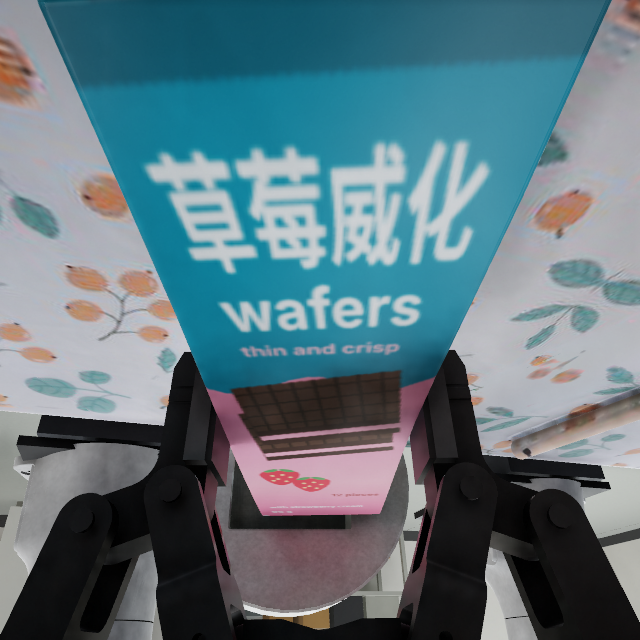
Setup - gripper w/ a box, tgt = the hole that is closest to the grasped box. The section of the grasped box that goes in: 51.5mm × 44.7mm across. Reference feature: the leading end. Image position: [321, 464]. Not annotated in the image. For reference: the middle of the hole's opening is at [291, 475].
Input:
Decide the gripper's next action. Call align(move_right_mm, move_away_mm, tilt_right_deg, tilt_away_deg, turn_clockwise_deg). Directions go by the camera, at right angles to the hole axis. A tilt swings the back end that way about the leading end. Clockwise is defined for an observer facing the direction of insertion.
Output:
align(-11.1, -7.5, 7, 3, 0)
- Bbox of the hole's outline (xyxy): [227, 424, 352, 530]
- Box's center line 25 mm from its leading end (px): [321, 446]
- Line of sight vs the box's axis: 16.9 deg
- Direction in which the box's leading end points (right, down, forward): [0.00, 0.54, 0.84]
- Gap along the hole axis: 4.6 mm
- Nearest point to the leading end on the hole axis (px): [292, 471]
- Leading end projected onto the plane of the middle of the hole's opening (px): [319, 467]
